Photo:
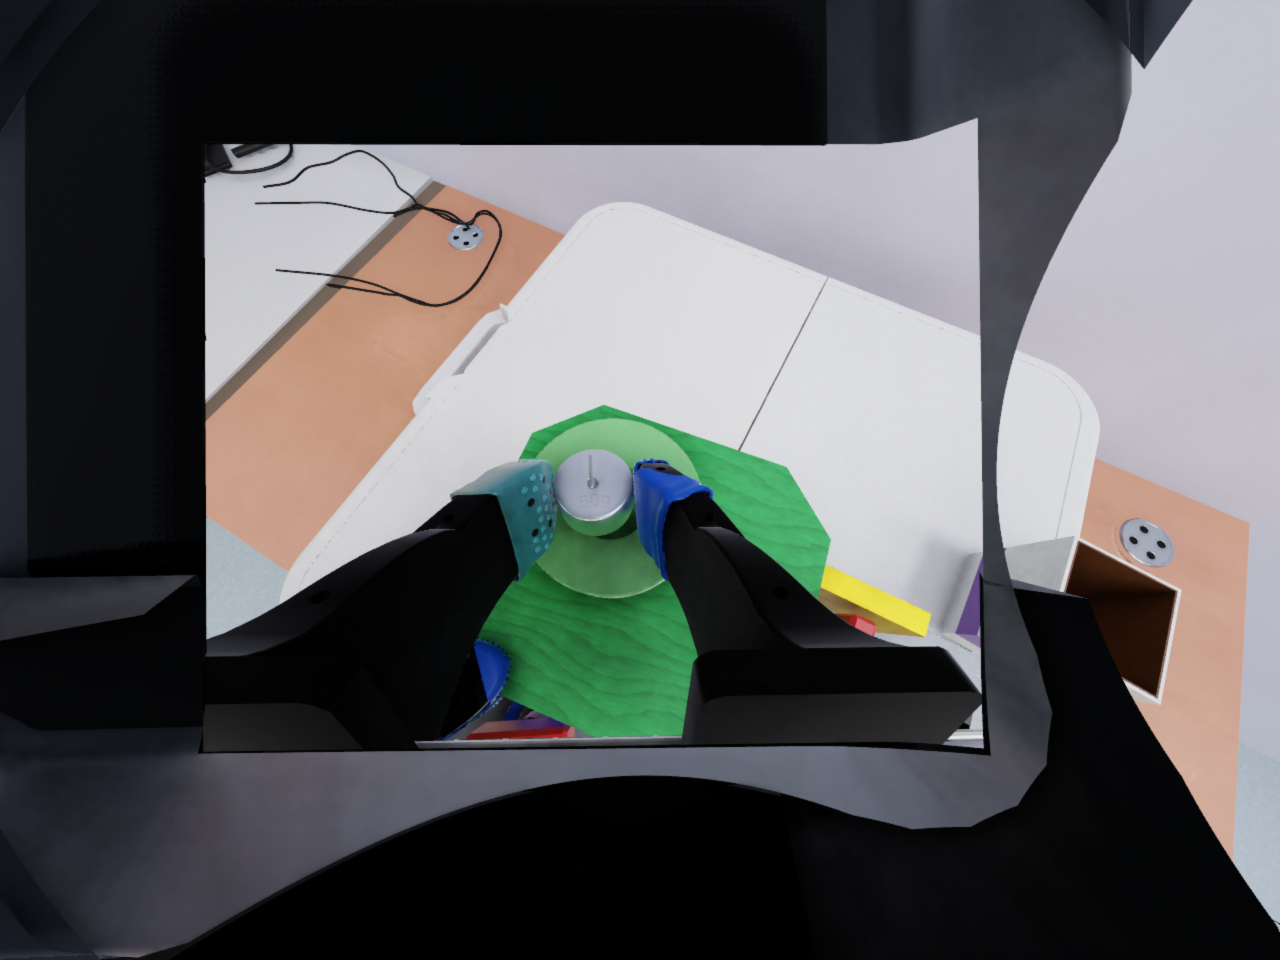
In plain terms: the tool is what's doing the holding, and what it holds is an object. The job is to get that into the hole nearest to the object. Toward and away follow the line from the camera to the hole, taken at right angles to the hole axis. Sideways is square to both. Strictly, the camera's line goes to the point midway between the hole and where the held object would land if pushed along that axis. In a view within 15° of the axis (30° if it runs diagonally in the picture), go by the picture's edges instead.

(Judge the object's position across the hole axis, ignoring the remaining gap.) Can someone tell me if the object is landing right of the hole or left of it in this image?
It's landing left of it.

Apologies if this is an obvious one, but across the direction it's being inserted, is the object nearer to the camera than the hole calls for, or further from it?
nearer

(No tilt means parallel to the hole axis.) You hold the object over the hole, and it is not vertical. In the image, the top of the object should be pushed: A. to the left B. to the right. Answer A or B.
A

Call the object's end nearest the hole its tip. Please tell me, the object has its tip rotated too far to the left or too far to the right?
Too far to the left.

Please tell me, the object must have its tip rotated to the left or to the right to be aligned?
To the right.

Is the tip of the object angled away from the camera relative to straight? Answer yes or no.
no
